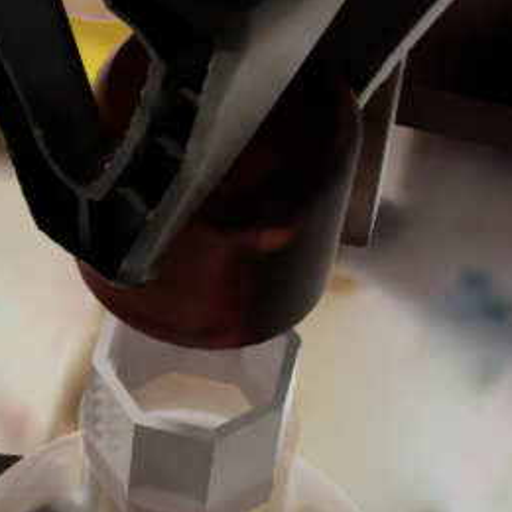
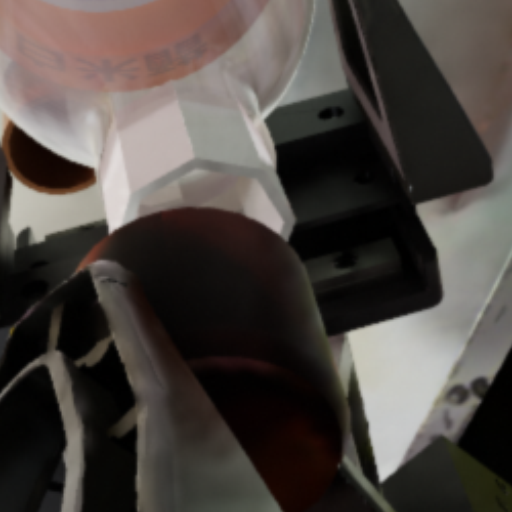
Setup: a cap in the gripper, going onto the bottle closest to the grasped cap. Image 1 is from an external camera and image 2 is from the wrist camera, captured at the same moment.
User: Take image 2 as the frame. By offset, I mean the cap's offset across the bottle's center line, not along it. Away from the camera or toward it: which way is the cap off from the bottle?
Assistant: toward
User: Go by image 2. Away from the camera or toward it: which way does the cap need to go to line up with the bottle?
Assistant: away
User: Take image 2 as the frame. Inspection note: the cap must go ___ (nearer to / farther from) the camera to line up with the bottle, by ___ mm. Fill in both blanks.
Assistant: Farther from, 0.8 mm
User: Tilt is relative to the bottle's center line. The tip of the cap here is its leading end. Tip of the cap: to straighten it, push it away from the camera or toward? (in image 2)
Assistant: Toward
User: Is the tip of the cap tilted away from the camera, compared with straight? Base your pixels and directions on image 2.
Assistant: Yes
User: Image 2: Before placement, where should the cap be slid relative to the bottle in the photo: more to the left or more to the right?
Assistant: It should be slid more to the right.
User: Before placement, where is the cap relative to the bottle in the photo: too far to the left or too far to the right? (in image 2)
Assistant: It's too far to the left.
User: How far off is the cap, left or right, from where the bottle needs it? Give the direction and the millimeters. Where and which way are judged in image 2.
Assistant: 4.2 mm left
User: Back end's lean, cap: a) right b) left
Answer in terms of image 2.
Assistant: b
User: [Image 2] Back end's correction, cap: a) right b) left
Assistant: a
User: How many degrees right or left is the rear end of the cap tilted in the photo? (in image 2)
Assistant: 3° left.
